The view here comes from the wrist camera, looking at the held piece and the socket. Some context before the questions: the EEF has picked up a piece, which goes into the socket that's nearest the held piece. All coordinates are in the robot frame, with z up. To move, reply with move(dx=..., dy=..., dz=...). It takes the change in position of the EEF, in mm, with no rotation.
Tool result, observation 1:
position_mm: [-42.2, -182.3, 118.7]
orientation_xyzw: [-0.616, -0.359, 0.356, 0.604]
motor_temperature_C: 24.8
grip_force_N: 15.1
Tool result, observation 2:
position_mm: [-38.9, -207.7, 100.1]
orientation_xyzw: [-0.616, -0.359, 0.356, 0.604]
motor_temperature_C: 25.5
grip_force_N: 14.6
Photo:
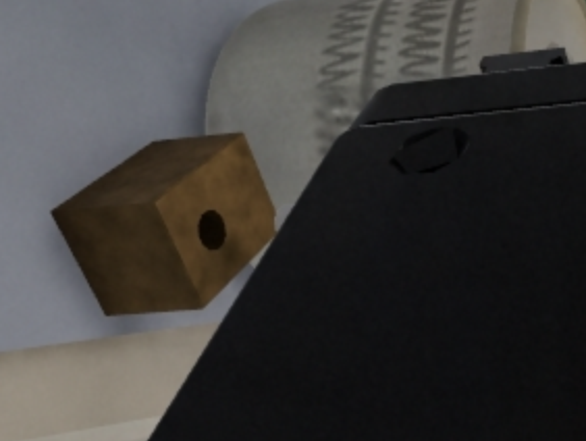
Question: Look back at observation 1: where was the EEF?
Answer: [-42.2, -182.3, 118.7]
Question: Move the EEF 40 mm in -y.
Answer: move(dx=0.0, dy=-40.0, dz=0.0)
